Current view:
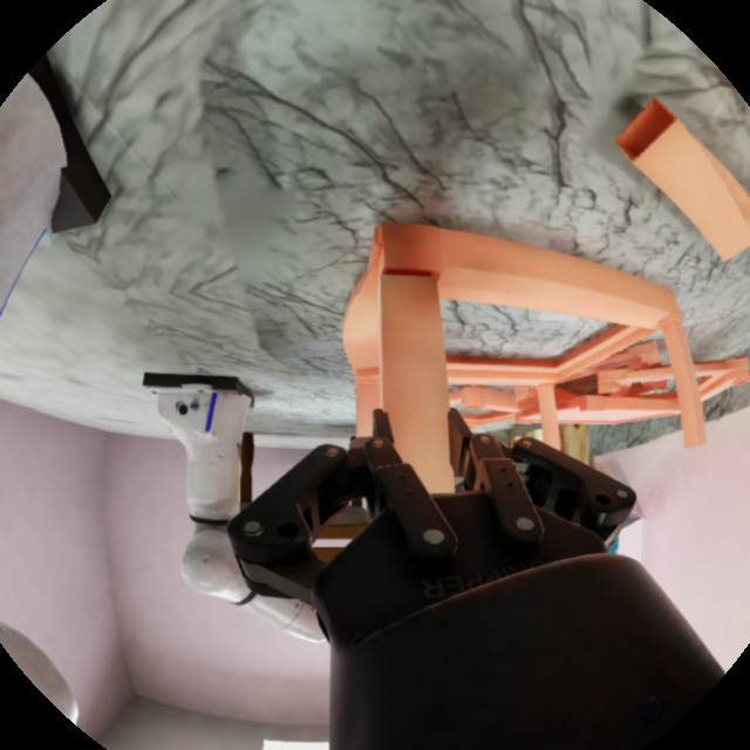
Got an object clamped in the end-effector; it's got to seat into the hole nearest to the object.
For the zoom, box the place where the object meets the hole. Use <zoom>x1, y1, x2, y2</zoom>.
<zoom>300, 230, 560, 490</zoom>
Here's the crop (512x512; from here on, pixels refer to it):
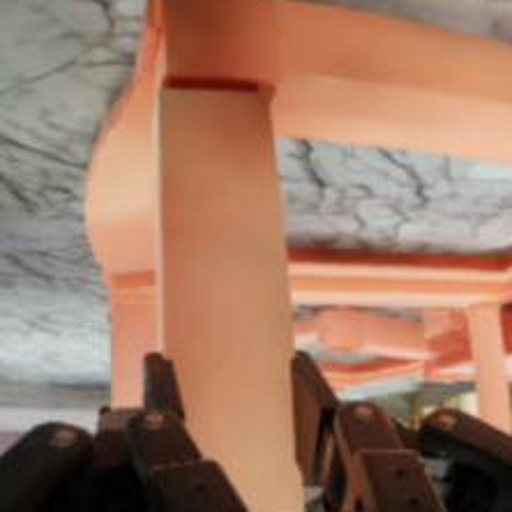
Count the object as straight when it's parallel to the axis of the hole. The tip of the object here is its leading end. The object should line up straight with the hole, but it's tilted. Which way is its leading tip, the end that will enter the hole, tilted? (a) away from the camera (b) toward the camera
a
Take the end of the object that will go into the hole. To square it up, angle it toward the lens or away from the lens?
Toward the lens
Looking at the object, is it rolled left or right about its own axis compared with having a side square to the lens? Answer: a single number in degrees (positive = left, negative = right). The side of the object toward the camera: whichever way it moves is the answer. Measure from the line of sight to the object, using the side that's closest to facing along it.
-10.4
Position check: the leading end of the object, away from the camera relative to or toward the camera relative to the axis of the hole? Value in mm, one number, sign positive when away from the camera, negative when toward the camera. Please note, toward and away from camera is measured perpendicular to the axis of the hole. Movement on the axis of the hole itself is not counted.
-1.7
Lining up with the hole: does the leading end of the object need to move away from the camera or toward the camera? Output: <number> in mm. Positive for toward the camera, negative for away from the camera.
-1.7
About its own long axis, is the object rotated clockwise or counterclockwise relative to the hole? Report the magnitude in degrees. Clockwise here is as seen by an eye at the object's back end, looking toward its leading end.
counterclockwise, 3.8°
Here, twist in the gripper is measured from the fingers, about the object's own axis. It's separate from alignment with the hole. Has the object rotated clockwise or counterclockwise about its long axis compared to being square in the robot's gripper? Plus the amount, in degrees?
counterclockwise, 0.1°
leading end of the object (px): x=209, y=108
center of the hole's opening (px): x=219, y=97
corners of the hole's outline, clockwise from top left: x=169, y=75, x=281, y=85, x=264, y=117, x=160, y=110
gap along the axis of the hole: 5.1 mm
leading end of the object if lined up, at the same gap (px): x=220, y=110
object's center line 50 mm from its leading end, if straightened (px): x=218, y=251
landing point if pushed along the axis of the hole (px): x=208, y=95
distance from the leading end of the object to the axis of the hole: 3.9 mm
